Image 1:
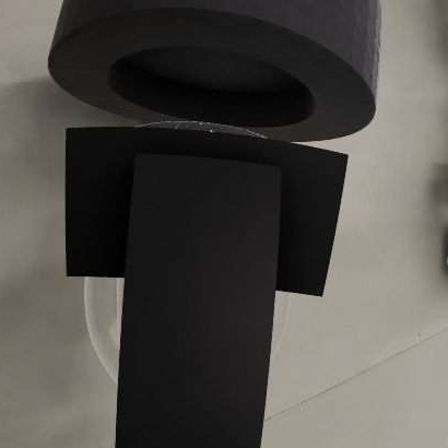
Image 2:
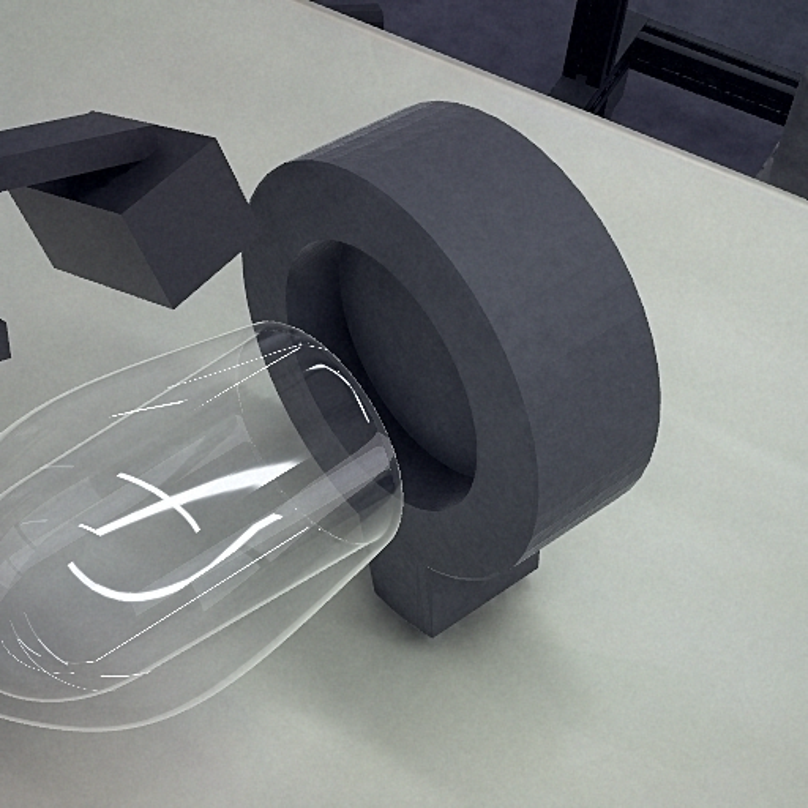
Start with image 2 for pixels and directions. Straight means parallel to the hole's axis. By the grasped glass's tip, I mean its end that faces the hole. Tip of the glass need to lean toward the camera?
Yes

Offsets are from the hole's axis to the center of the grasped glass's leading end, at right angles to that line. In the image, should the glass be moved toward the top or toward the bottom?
Top

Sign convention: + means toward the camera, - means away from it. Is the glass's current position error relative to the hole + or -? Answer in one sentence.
The error is -.

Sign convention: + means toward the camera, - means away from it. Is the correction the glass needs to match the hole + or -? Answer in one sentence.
The correction is +.

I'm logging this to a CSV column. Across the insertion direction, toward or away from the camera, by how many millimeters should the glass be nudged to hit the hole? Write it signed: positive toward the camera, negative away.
4
